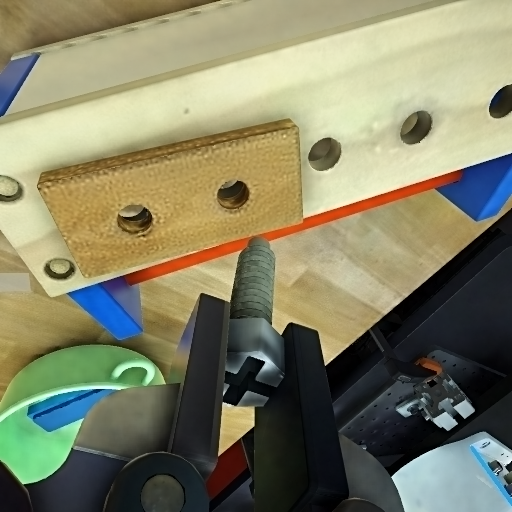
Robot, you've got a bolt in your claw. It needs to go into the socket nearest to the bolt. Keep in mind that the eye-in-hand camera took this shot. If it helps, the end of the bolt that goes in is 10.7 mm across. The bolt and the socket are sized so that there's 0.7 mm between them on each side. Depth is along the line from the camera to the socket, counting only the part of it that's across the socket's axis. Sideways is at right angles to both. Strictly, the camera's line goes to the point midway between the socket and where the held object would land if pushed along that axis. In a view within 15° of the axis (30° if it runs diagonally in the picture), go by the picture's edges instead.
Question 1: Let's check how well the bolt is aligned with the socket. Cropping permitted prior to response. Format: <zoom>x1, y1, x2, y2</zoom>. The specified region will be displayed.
<zoom>160, 130, 360, 330</zoom>
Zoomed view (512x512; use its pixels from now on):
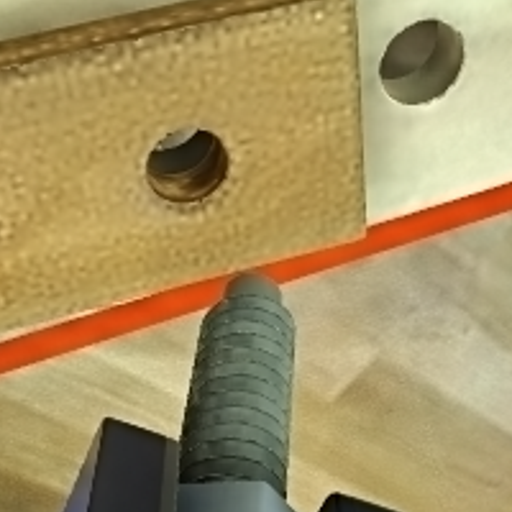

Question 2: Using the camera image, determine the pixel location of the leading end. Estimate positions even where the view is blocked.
[252, 296]

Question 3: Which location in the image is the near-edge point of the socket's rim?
[172, 134]

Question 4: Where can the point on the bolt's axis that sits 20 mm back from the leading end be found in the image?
[239, 401]

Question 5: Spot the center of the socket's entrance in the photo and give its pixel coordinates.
[188, 167]

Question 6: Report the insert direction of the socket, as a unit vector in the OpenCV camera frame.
[-0.27, -0.59, 0.76]

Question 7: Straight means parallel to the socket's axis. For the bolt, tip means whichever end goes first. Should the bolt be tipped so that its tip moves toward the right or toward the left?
Its tip should move toward the left.

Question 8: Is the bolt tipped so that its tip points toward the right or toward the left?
Its tip points toward the right.

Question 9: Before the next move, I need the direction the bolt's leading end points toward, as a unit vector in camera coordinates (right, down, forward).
[0.07, -0.57, 0.82]

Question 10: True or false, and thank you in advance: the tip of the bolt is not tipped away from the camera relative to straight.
False

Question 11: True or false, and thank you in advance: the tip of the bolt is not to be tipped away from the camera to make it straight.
True

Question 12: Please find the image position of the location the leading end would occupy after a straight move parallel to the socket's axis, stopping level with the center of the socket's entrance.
[190, 165]

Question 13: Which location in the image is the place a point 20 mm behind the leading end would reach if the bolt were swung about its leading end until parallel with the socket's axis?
[303, 404]

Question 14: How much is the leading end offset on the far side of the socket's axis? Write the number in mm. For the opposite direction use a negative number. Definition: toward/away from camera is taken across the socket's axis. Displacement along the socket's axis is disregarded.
-0.2
